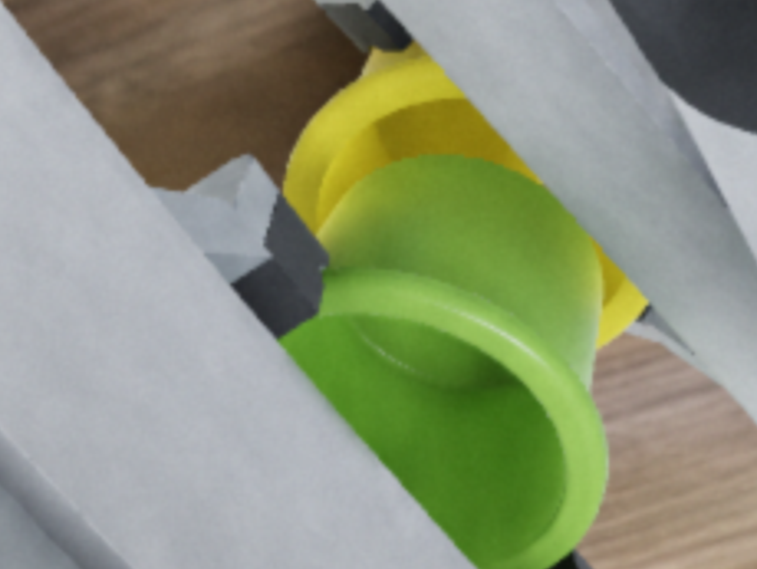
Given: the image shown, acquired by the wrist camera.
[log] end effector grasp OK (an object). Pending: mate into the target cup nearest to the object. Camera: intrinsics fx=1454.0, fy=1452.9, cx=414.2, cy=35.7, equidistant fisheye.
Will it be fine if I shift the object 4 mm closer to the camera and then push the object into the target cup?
No. Tilt the object's tail end 7° right, pivoting on its leading end. Then make that move, and slide it straight in.
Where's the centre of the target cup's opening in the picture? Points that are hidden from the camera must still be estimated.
[474, 235]
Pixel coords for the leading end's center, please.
[461, 275]
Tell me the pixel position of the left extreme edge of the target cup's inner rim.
[316, 206]
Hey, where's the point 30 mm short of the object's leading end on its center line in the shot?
[406, 415]
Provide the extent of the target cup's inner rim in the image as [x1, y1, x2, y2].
[316, 98, 634, 354]
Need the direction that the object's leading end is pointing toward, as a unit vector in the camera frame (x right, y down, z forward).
[0.25, -0.44, 0.87]
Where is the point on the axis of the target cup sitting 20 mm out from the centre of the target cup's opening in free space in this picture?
[457, 328]
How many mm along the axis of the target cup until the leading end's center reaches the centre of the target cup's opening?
4 mm
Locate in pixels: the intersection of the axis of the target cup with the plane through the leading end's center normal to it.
[470, 254]
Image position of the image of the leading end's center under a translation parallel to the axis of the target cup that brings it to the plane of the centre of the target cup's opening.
[465, 256]
